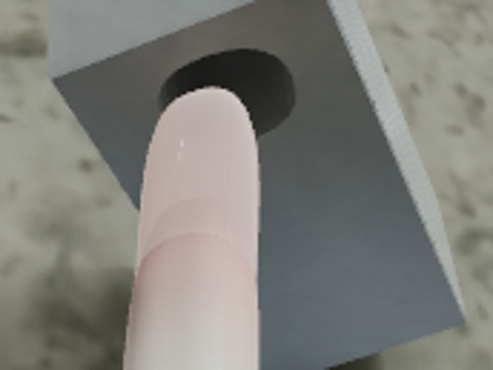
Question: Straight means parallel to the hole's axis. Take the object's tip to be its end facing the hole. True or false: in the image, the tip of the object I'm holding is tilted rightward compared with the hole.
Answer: True
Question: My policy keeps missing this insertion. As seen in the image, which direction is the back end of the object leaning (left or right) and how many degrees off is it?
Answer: Left, 5 degrees
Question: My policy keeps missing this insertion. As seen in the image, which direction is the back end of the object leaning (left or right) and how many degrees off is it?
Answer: Left, 5 degrees
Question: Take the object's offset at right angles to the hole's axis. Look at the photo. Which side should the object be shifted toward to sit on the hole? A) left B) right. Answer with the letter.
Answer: B
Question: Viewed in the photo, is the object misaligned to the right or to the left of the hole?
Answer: Left
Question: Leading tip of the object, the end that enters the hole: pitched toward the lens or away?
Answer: Away
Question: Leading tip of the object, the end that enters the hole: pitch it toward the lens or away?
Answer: Toward the lens
